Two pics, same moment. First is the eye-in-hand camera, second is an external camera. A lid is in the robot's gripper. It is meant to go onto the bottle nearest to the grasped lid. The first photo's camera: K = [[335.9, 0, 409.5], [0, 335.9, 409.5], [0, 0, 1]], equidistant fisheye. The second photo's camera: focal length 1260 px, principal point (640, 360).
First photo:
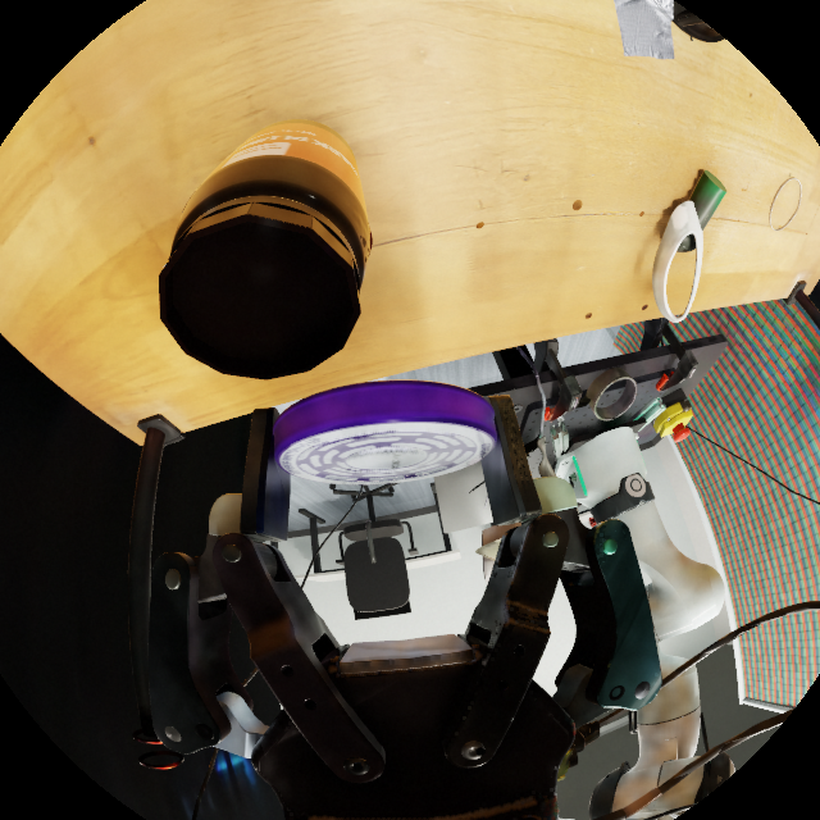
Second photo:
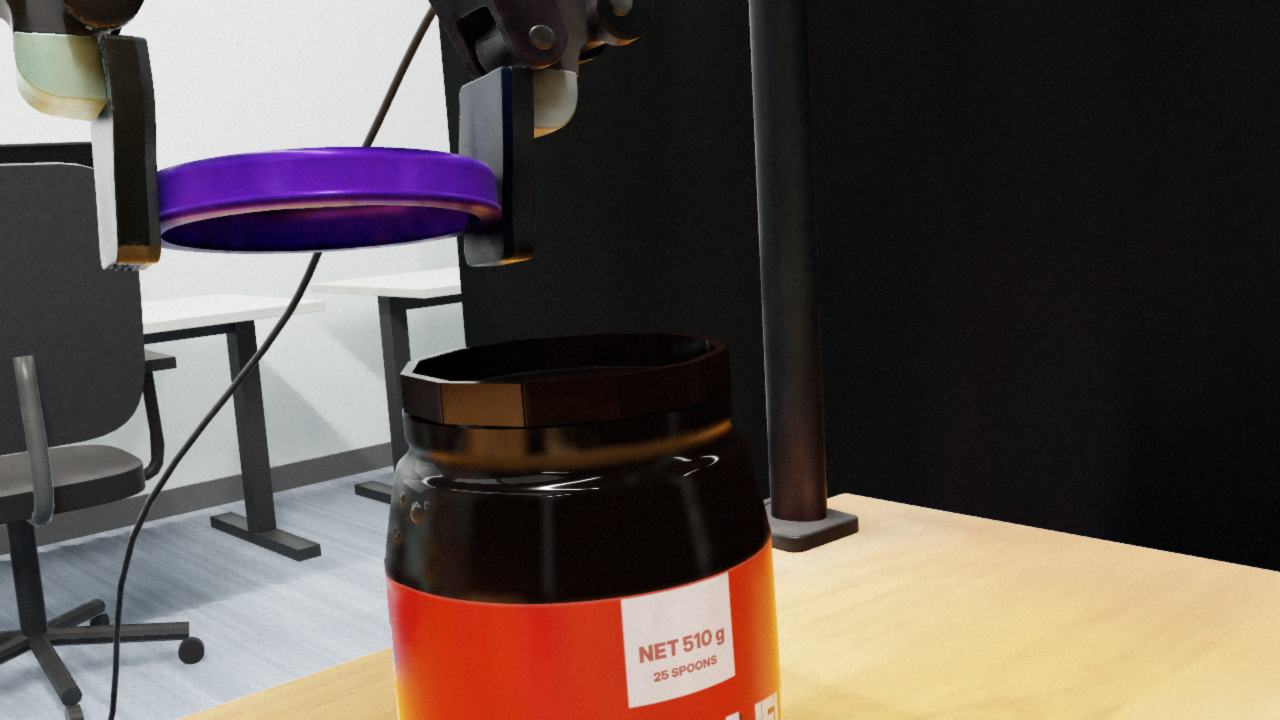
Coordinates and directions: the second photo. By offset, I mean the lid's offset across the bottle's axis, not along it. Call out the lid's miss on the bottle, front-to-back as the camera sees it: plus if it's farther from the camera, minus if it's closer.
+17.7 mm

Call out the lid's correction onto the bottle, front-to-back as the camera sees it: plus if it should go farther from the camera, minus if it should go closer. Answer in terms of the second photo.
-17.7 mm

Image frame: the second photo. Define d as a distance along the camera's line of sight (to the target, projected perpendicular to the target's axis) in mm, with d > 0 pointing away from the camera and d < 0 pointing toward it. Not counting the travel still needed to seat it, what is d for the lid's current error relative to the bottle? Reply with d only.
17.7

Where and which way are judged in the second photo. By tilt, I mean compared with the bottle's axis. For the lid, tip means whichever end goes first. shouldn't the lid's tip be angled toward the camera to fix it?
no

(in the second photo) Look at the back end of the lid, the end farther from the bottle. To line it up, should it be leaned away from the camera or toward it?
Toward it

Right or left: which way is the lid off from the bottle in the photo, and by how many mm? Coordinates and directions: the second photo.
Left, 41.8 mm
